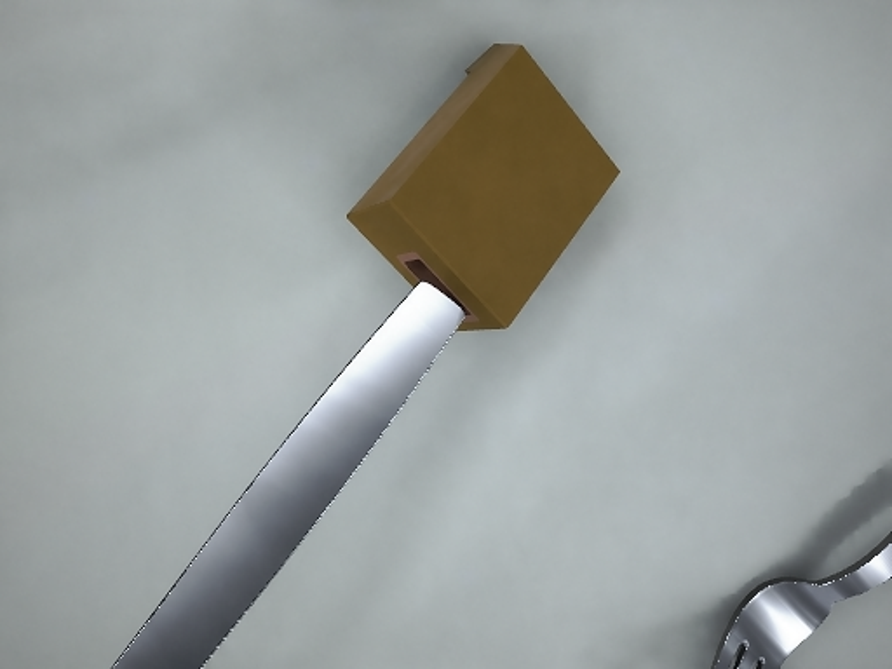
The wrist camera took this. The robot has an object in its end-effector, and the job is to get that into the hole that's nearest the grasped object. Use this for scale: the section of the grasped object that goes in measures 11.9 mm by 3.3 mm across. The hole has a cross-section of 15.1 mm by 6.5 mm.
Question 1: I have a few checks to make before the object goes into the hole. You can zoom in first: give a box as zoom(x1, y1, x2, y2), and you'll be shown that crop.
zoom(250, 130, 590, 470)
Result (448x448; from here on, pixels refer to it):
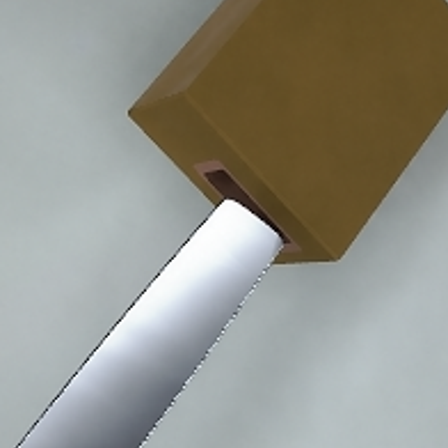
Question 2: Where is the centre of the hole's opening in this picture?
[246, 208]
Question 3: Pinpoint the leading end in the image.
[254, 221]
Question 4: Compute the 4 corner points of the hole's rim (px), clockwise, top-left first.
[201, 173], [223, 168], [292, 242], [269, 244]
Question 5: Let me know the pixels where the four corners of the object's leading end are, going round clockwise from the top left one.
[226, 193], [287, 240], [281, 247], [221, 202]
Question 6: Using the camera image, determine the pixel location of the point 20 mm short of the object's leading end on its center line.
[165, 337]
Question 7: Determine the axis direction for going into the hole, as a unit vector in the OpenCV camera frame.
[0.56, -0.75, 0.36]
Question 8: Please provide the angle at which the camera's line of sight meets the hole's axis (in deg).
67
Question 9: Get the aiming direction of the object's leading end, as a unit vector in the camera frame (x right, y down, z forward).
[0.56, -0.74, 0.37]
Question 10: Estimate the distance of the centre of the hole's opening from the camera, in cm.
16.0 cm
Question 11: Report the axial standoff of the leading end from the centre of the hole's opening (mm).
5.2
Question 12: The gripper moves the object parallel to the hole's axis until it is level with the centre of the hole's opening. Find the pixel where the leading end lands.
[276, 192]
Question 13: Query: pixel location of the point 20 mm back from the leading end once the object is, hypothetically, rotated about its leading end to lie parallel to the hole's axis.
[165, 337]
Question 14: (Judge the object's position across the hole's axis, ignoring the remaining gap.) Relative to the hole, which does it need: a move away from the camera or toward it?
away
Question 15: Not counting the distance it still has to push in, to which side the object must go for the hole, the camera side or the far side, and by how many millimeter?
To the far side, 10.2 mm.
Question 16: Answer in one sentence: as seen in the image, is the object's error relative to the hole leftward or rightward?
Its error is rightward.
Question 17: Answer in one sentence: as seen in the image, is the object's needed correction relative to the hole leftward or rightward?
Its needed correction is leftward.
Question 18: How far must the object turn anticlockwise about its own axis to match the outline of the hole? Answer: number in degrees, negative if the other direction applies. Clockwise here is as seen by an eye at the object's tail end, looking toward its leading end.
-23
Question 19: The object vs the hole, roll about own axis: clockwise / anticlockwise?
Anticlockwise
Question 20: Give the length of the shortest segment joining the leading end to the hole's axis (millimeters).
10.4
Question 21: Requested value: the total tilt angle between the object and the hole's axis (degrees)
1
